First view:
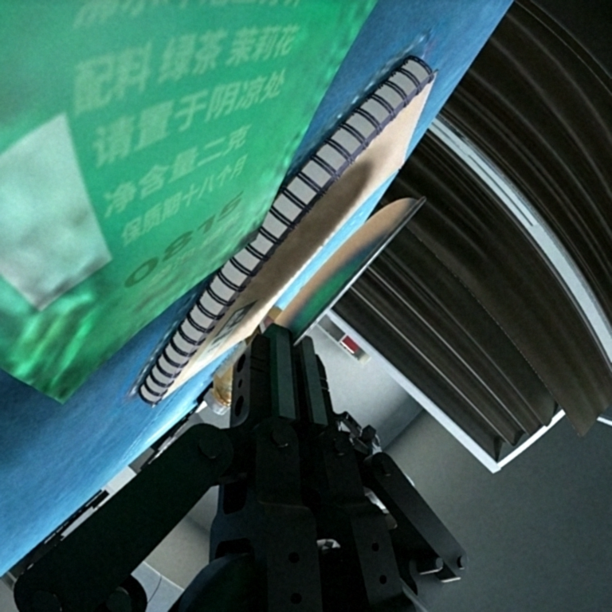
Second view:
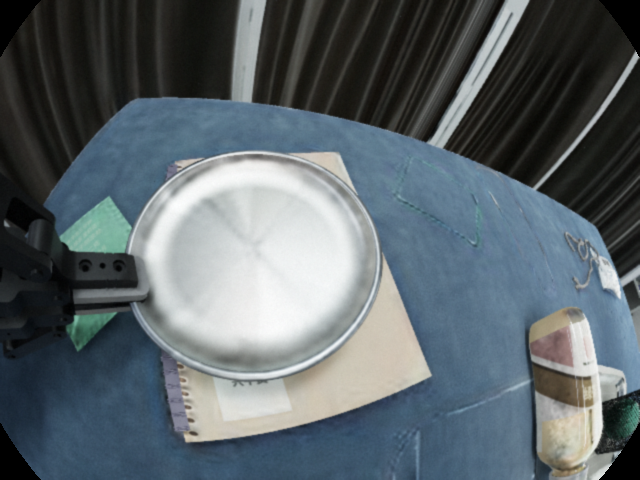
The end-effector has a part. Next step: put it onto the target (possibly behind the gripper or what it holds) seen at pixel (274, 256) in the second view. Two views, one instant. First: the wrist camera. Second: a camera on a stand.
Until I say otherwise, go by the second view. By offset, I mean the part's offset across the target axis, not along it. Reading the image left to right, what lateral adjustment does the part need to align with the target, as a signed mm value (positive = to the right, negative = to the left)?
+12.5 mm
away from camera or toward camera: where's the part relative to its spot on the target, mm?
toward camera, 7.2 mm
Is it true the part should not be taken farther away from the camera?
No
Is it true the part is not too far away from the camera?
Yes
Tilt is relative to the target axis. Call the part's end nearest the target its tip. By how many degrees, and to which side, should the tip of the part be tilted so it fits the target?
3.3° to the left
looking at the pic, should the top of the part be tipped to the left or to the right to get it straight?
right
